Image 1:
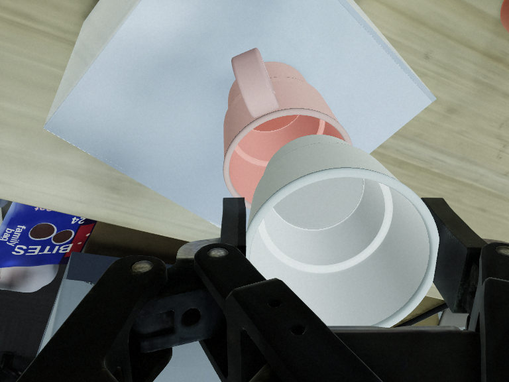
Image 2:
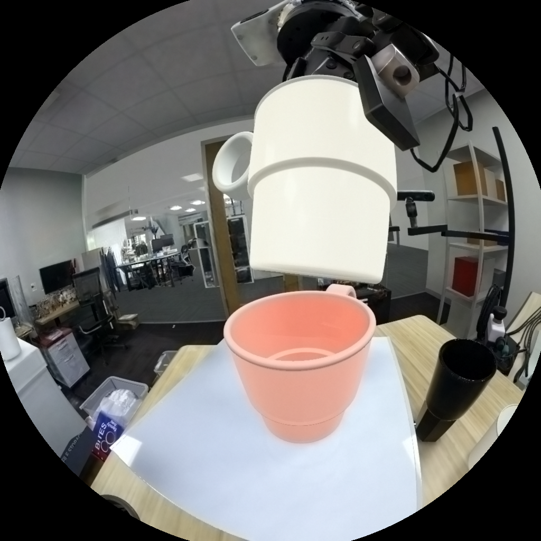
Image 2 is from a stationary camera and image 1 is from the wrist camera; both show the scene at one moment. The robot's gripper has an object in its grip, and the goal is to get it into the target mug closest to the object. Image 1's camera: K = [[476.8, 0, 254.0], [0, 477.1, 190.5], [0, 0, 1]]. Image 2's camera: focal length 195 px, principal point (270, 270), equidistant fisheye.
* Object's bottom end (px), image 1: (314, 184)
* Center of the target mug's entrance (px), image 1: (289, 168)
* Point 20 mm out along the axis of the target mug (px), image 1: (297, 195)
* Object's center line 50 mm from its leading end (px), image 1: (332, 238)
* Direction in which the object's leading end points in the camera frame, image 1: [0.00, -0.38, 0.92]
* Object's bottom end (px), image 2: (315, 277)
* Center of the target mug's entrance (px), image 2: (298, 315)
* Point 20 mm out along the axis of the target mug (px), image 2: (295, 268)
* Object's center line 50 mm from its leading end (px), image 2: (323, 156)
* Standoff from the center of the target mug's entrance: 17 mm
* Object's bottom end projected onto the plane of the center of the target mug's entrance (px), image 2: (316, 320)
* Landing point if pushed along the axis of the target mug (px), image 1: (306, 161)

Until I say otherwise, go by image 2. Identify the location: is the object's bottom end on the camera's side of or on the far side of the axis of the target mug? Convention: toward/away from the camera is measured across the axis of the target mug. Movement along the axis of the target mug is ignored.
Camera's side

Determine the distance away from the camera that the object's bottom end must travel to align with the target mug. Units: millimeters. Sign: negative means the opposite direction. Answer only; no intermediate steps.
5

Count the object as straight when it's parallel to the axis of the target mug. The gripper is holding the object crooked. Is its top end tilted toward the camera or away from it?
away

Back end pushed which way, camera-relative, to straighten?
Toward the camera.

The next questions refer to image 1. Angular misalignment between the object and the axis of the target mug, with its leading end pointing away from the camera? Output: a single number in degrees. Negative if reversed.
19

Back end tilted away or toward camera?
toward
